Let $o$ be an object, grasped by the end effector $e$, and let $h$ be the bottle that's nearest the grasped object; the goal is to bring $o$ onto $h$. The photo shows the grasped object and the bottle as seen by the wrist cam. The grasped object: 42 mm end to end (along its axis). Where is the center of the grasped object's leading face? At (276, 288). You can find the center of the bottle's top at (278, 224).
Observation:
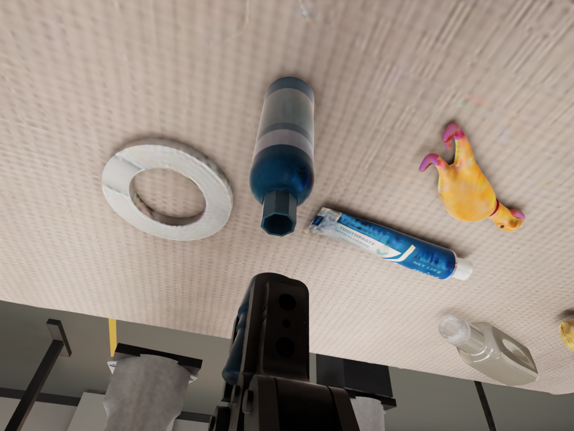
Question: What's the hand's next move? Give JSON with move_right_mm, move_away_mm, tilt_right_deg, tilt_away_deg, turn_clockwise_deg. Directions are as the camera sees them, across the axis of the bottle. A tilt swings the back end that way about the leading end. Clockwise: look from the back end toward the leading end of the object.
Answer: {"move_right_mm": -1.5, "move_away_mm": -2.2, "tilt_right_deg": 12, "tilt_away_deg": 4, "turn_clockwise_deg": 0}
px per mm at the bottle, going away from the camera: 1.3
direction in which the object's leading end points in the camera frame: [0.24, -0.65, 0.73]
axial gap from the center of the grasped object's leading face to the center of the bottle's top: 36.4 mm
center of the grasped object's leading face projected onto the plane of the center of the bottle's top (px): (280, 227)
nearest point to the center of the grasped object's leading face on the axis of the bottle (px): (272, 285)
